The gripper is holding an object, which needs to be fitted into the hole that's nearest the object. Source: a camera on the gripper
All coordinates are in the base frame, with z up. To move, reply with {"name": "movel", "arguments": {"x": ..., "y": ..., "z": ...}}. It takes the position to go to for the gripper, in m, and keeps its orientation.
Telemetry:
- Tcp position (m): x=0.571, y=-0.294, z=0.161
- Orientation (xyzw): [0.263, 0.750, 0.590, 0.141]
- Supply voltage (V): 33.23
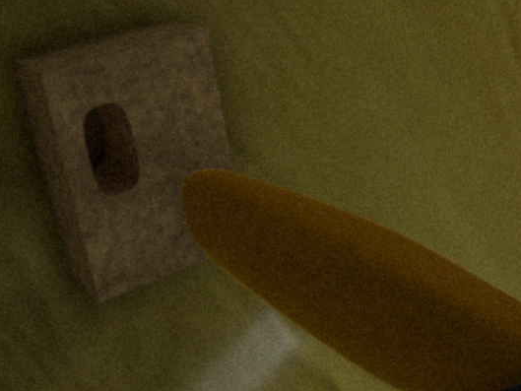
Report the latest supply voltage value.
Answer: 33.23 V

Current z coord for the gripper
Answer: 0.161
